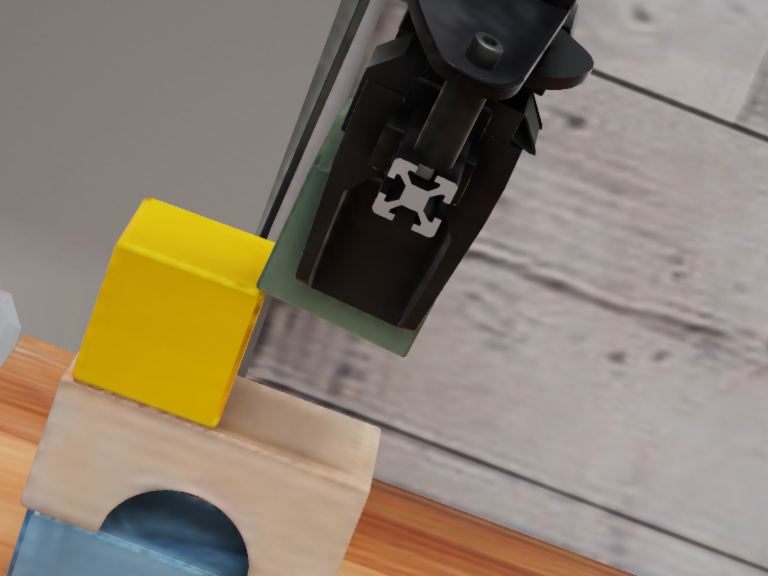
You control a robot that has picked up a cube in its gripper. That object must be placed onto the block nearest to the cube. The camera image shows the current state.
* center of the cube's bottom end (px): (346, 285)
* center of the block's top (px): (301, 428)
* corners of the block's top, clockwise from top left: (236, 372), (383, 427), (372, 489), (212, 430)
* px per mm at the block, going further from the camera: 2.1
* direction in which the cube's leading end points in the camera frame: [-0.39, 0.76, 0.53]
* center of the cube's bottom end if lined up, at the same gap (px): (357, 285)
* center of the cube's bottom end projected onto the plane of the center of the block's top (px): (289, 430)
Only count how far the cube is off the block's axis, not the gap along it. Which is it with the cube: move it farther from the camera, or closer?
Move it farther from the camera, 2.5 mm.
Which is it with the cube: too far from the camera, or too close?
Too close to the camera, 2.5 mm.
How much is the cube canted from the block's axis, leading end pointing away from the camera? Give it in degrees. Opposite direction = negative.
12.9
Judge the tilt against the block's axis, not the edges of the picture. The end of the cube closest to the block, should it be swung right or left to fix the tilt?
It should be swung right.
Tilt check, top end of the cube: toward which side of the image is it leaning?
Right
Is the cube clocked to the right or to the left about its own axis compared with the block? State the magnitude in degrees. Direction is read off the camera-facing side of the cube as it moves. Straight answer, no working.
2.1° left
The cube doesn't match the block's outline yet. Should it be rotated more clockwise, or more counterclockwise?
It should be rotated more counterclockwise.
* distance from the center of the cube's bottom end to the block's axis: 3.2 mm
